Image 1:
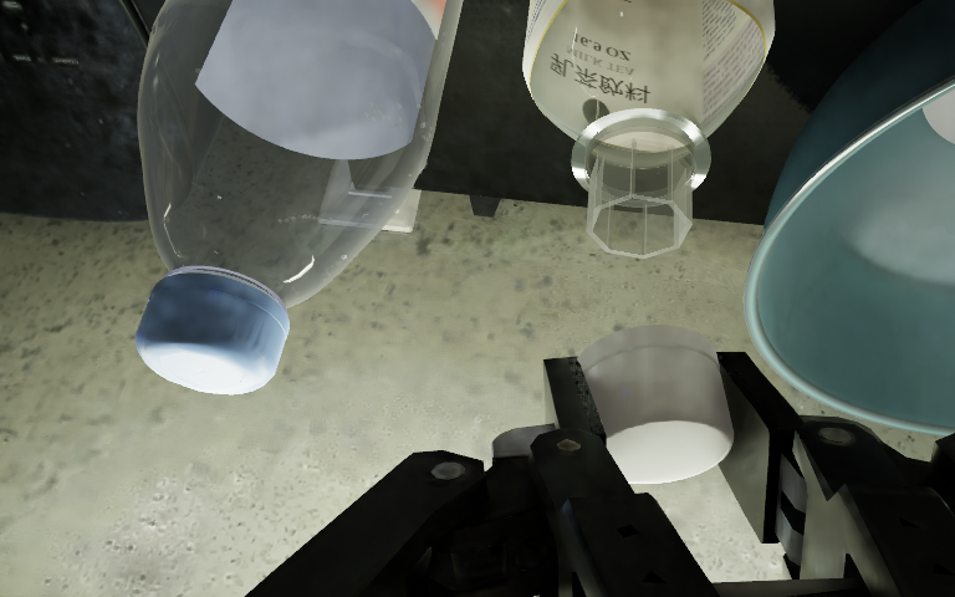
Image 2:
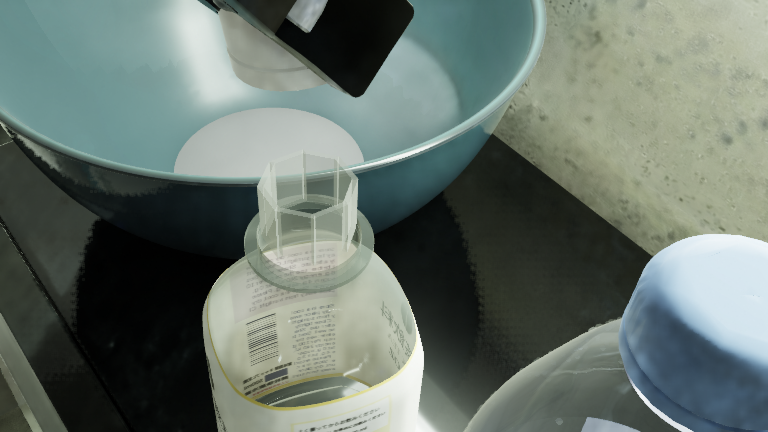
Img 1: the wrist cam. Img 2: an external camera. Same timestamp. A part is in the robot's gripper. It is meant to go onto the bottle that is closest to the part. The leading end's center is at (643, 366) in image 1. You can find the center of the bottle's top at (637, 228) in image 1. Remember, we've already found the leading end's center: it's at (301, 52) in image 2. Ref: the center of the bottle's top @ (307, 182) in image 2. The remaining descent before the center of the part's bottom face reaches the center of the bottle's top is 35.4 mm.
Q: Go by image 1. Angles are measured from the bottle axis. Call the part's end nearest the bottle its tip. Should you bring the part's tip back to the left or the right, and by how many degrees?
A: The right, 9°
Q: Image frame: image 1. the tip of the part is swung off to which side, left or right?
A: left
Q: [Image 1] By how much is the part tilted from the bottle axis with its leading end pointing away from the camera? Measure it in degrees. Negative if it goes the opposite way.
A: +5
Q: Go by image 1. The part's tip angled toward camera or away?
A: away
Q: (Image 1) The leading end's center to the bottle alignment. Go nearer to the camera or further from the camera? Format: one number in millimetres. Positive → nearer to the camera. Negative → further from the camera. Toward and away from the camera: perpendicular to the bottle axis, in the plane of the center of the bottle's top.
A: +0.5
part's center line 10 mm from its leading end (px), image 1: (651, 408)
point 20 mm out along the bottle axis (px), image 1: (635, 301)
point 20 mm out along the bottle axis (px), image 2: (306, 115)
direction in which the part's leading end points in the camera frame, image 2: [0.12, 0.73, 0.67]
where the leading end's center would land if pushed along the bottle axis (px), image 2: (303, 177)
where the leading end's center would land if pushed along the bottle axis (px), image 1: (646, 229)
